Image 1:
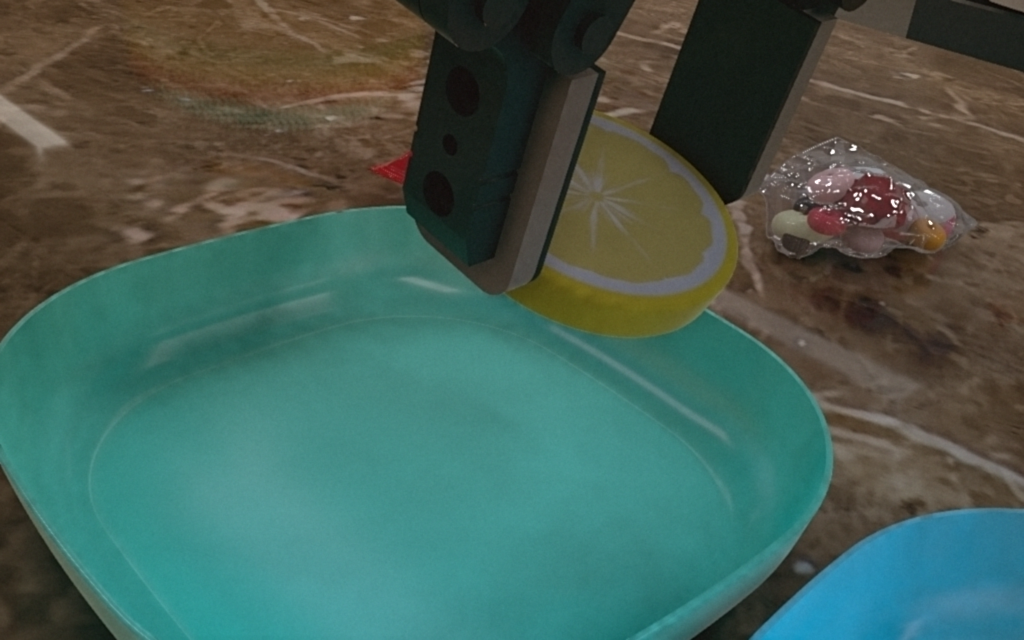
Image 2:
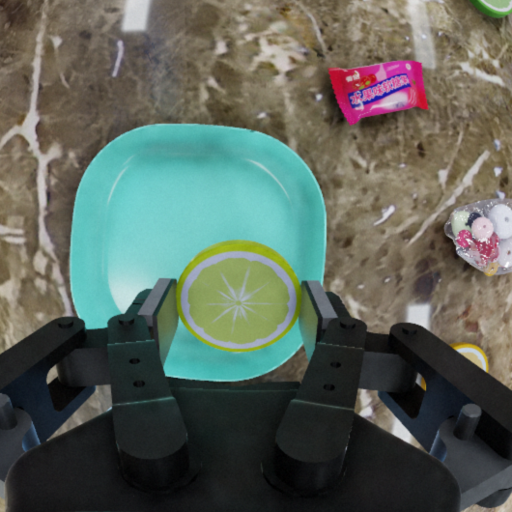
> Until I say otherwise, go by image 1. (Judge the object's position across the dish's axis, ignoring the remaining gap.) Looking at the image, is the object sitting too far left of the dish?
No
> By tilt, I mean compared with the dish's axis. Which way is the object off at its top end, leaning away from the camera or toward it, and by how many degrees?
Toward the camera, 13°
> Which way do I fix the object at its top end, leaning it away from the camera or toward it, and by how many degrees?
Away from the camera, 13°
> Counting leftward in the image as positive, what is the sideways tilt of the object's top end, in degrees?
-14°
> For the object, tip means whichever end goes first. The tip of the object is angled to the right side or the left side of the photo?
It is angled to the left side.
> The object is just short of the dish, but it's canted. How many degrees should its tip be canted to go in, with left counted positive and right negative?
-14°
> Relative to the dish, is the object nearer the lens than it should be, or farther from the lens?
Farther
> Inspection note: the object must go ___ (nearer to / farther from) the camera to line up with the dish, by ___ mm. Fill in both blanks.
Nearer to, 9 mm
